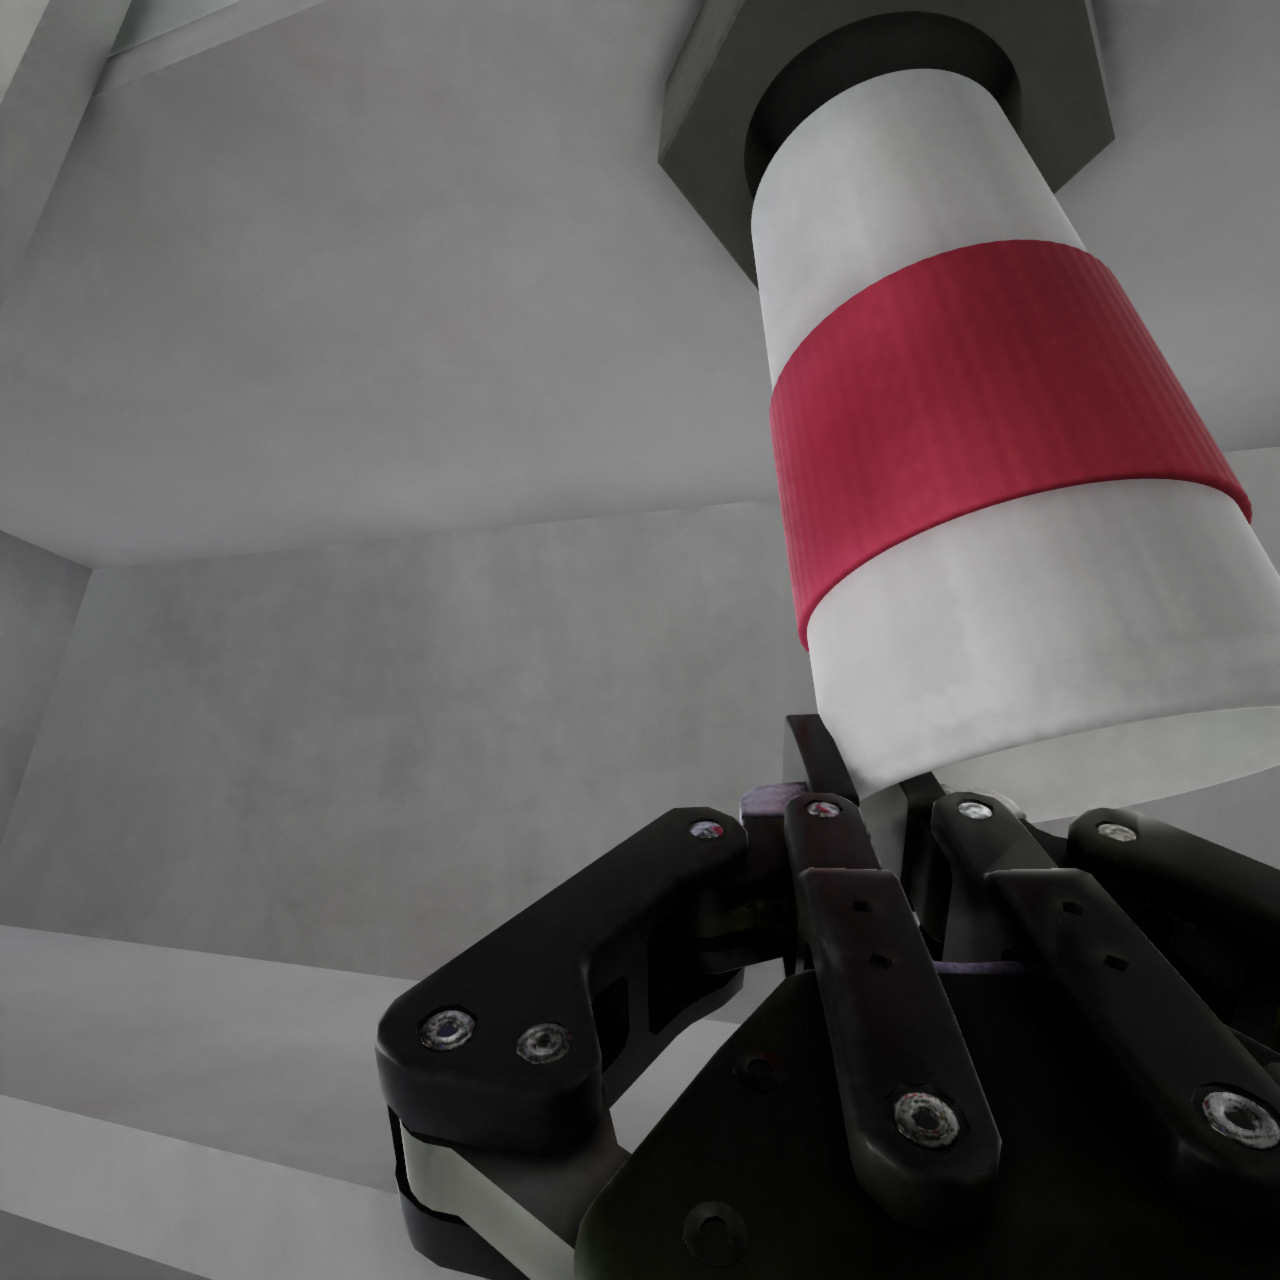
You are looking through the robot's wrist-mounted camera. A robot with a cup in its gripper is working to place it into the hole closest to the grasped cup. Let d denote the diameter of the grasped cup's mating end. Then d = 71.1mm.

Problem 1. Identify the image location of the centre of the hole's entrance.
(877, 152)
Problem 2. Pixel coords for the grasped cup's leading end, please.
(875, 199)
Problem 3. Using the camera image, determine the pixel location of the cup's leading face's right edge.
(1008, 157)
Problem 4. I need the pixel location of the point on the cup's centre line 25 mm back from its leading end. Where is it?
(897, 266)
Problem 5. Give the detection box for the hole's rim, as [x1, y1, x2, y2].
[744, 11, 1022, 255]
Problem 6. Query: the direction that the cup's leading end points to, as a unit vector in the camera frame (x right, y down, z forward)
[-0.11, -0.91, 0.41]
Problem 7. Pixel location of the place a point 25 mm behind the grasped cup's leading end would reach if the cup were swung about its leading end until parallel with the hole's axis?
(876, 273)
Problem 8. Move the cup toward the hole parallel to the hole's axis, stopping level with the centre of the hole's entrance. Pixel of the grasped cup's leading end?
(875, 154)
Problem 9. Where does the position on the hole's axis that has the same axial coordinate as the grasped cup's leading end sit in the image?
(877, 197)
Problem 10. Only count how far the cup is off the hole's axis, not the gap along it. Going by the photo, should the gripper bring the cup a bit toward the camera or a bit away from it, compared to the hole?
A bit toward the camera, 1 mm.
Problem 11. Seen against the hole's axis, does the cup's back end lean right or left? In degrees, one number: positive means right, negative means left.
12
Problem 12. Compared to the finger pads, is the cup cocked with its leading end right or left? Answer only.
Left
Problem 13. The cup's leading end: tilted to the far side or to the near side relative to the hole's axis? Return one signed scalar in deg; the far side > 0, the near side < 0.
2
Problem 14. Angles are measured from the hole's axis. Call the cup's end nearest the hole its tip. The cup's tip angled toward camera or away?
away
